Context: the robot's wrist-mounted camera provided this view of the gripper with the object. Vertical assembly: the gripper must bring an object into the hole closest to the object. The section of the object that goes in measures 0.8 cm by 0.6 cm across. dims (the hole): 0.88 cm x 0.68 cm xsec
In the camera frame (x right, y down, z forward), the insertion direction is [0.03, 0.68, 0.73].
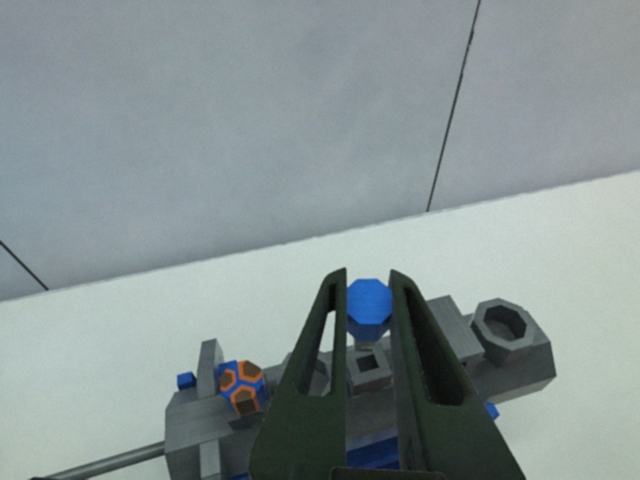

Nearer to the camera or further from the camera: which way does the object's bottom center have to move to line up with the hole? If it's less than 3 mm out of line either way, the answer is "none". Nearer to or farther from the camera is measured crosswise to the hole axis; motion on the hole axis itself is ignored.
none

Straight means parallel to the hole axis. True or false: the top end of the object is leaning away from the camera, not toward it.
False

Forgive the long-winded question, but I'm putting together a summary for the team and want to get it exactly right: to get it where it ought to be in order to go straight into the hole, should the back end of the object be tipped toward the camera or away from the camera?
Away

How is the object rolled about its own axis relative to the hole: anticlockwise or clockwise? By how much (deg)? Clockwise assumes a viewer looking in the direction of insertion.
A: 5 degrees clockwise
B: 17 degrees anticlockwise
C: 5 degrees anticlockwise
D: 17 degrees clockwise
D

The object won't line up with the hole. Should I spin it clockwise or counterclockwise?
Spin it 17° counterclockwise.
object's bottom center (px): (363, 344)
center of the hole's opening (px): (367, 363)
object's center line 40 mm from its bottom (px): (368, 303)
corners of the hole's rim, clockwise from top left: (355, 358), (373, 353), (379, 367), (360, 373)
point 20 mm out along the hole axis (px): (370, 341)
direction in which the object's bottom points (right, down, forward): [0.06, 0.56, 0.82]
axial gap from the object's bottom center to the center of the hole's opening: 15.4 mm
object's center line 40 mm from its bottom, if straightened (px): (370, 287)
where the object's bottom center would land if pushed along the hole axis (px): (361, 361)
